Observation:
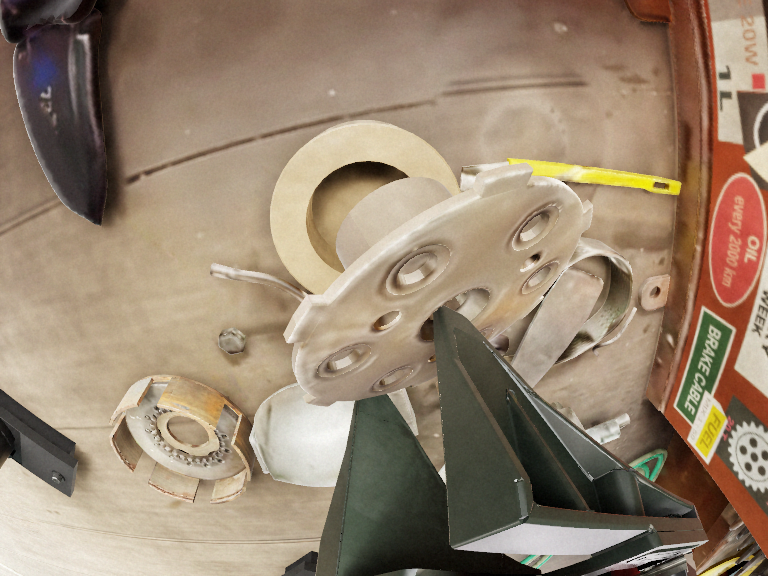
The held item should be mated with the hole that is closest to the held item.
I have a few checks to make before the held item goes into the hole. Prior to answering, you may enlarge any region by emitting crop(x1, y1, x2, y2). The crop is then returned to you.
crop(210, 80, 550, 420)
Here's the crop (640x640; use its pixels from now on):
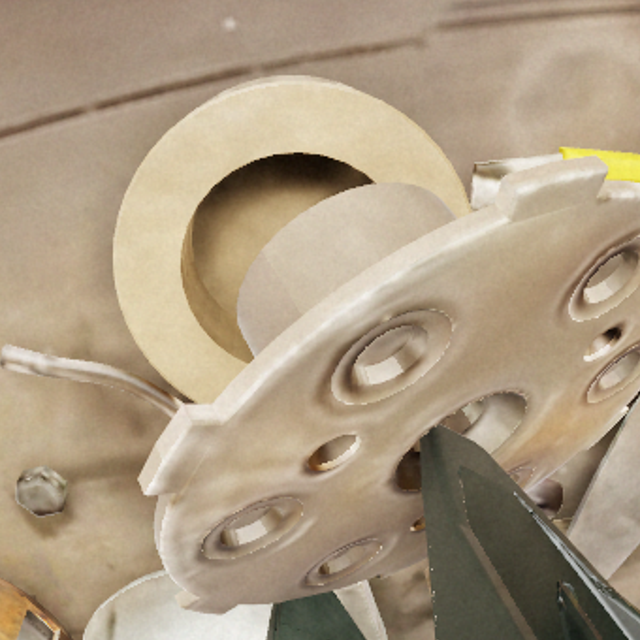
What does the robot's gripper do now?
Tilt the held item's back end 17° left and 34° towards the camera, pivoting on its leading end. Move the held item 10.4 mm left and 2.0 mm away from the camera. Then push it straight in.
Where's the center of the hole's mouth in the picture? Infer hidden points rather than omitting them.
(296, 267)
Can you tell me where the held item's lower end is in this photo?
(348, 276)
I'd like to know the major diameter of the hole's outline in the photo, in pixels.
231 px
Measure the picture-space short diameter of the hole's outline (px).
219 px
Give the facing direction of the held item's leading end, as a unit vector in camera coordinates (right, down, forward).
[-0.44, -0.75, 0.49]
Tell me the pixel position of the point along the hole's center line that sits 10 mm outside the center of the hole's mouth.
(297, 280)
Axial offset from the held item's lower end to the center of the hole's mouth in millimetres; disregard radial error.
20.9 mm
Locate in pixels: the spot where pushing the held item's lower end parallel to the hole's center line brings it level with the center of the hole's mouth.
(339, 249)
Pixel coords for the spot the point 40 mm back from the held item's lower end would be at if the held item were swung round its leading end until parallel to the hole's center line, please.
(374, 355)
